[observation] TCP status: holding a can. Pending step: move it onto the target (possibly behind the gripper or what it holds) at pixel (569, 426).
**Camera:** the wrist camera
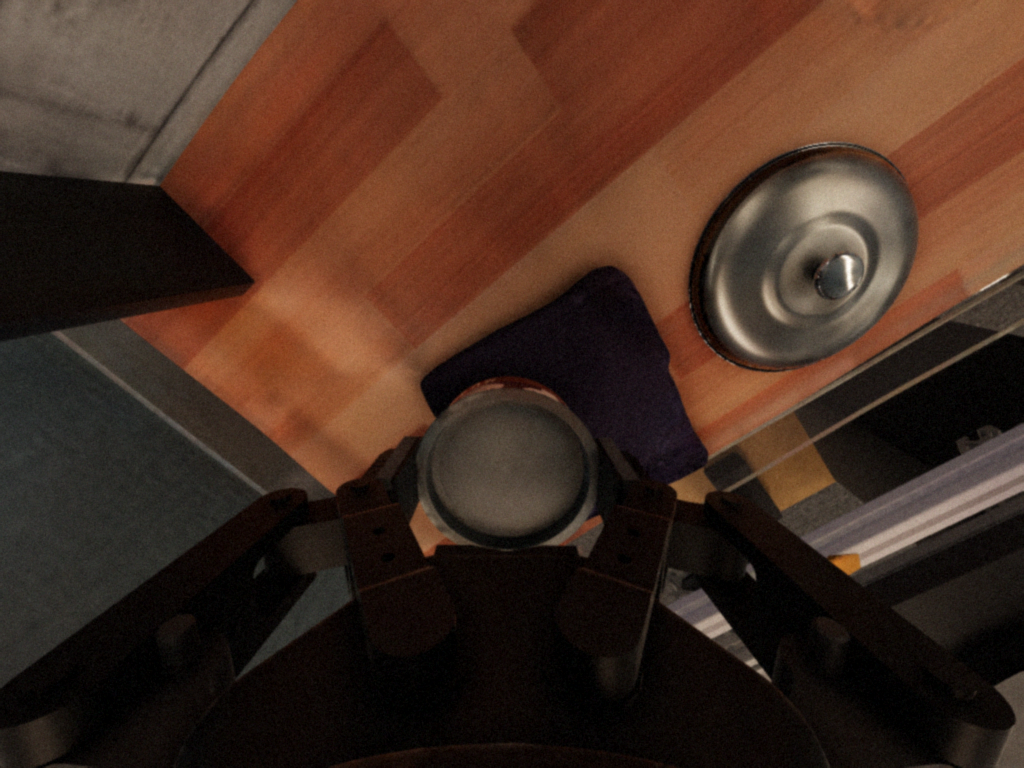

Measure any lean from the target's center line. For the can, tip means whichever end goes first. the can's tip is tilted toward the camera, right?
no
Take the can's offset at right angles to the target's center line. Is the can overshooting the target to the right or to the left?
left
